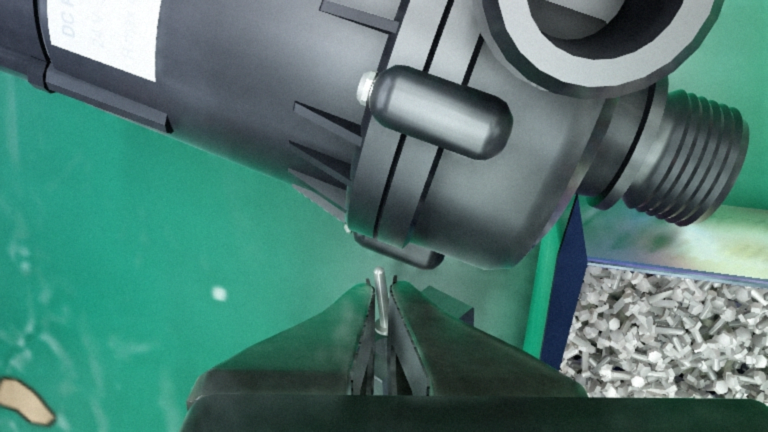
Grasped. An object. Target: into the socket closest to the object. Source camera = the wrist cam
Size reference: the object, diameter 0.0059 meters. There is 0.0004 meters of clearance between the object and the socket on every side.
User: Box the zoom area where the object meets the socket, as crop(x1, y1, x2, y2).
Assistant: crop(310, 240, 470, 400)
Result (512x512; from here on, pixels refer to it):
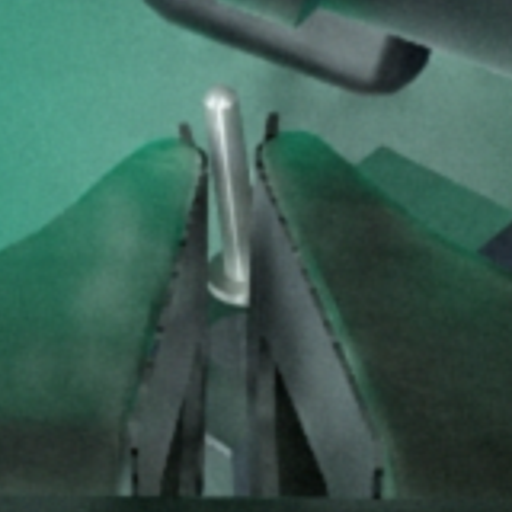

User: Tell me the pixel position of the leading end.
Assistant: (247, 290)

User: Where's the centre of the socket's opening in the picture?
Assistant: (246, 341)

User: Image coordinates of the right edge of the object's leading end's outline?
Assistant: (285, 286)

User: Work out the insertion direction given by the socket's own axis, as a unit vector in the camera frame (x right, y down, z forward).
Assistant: [0.05, 0.86, 0.51]

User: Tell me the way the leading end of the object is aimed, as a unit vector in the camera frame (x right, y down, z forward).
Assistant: [0.11, 0.84, 0.53]

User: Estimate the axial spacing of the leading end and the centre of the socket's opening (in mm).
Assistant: 3.8

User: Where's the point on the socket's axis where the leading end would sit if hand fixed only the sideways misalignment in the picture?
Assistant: (244, 304)

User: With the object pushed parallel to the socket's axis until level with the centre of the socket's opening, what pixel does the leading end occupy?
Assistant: (249, 327)

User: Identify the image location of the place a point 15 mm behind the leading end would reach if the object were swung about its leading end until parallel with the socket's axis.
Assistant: (238, 134)

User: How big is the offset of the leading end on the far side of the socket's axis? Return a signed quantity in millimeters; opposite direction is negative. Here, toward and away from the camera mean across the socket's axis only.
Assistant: 1.6

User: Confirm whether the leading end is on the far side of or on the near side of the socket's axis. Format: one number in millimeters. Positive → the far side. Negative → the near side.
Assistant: 1.6

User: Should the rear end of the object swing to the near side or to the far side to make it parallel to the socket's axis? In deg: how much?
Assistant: 1 deg to the far side

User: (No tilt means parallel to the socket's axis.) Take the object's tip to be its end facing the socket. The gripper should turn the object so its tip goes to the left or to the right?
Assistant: So the tip goes to the left.
